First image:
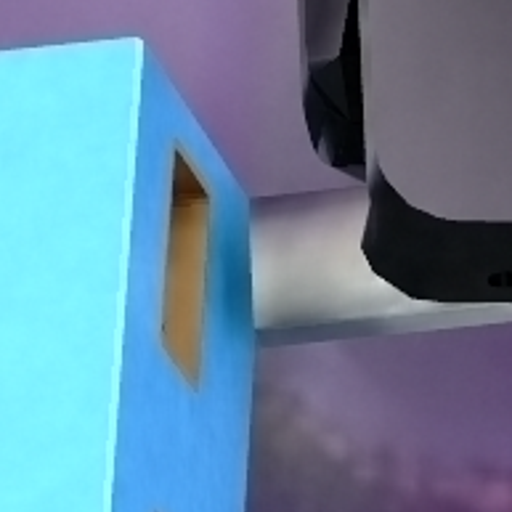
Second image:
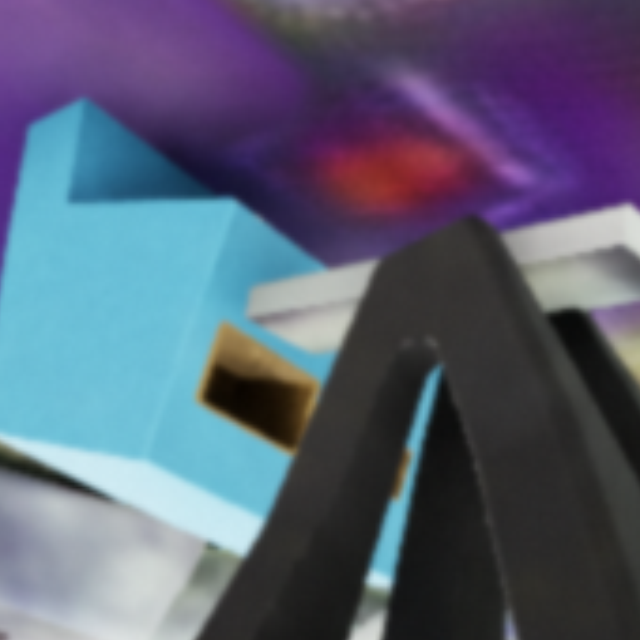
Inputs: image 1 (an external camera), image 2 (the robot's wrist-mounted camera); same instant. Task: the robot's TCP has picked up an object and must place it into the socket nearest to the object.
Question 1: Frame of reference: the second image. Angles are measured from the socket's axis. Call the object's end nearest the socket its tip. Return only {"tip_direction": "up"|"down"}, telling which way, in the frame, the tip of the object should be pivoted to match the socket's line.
{"tip_direction": "up"}

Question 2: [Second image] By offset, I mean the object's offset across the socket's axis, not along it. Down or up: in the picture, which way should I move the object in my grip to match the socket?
down

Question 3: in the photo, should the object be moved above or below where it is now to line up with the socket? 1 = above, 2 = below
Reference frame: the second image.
2

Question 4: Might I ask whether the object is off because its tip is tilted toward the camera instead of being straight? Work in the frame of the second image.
No
